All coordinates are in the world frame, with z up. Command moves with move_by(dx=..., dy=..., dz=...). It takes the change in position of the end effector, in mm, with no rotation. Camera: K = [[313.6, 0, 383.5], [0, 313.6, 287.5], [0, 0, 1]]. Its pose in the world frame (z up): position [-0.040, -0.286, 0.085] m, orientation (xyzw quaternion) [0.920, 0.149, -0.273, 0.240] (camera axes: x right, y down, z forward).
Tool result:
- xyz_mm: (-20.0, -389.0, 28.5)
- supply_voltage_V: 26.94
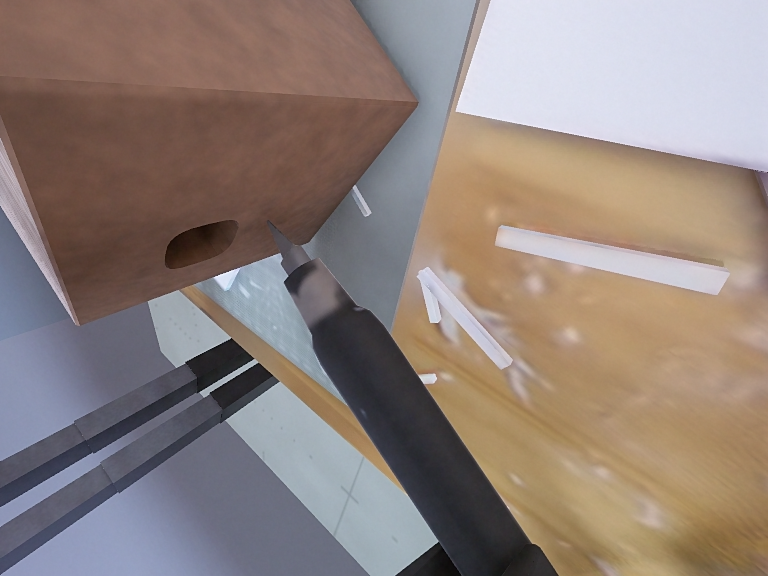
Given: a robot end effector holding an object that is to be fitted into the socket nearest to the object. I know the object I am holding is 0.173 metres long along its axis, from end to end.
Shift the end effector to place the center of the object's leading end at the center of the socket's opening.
move_by(dx=-4.9, dy=-4.6, dz=15.3)
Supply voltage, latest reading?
26.94 V
